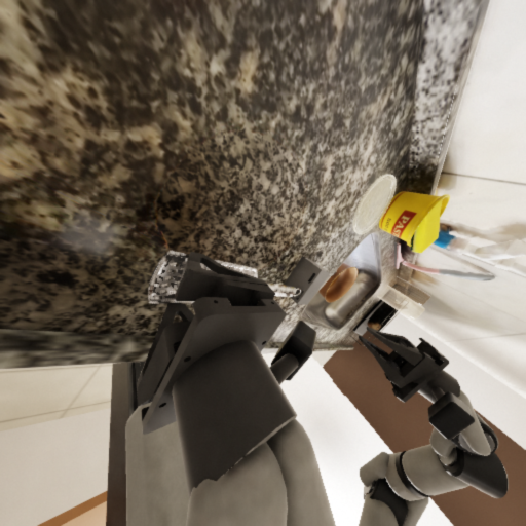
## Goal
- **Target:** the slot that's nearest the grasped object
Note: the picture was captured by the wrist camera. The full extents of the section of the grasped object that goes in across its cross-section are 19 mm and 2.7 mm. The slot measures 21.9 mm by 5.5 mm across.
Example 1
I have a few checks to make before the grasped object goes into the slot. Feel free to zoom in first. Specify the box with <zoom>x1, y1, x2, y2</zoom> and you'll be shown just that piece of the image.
<zoom>230, 230, 340, 340</zoom>
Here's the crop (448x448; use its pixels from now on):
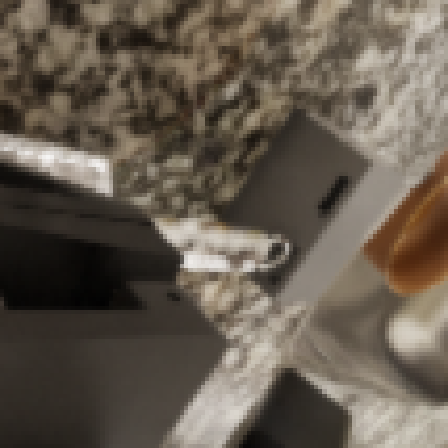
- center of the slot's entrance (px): (284, 264)
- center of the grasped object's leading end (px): (286, 254)
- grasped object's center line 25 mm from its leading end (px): (254, 250)
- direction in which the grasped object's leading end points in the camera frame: [0.71, 0.18, 0.68]

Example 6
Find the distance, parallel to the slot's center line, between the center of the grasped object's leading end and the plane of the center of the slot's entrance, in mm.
Can't tell exactly from this far: about 0 to 15 mm. A closer look would settle it.
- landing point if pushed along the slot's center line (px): (288, 254)
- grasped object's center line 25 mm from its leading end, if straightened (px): (256, 249)

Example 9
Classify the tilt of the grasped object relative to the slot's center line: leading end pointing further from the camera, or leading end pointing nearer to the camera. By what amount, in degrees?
2.5 degrees nearer

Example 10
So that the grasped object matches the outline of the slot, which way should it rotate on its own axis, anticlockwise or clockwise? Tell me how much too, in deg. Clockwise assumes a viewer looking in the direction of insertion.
Unclear from this view: probably between 22.0 degrees clockwise and 5.0 degrees anticlockwise. A closer look or another angle would help.

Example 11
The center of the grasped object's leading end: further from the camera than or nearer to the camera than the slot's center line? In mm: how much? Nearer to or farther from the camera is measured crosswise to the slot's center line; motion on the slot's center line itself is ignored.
Unclear from this view: probably between 5.0 mm nearer and 5.0 mm further. A closer look or another angle would help.

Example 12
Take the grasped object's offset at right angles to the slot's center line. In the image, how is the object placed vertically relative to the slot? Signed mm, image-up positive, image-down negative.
+4.8 mm

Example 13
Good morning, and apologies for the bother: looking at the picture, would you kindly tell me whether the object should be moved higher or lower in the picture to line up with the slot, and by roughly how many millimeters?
Lower, by 4.8 mm
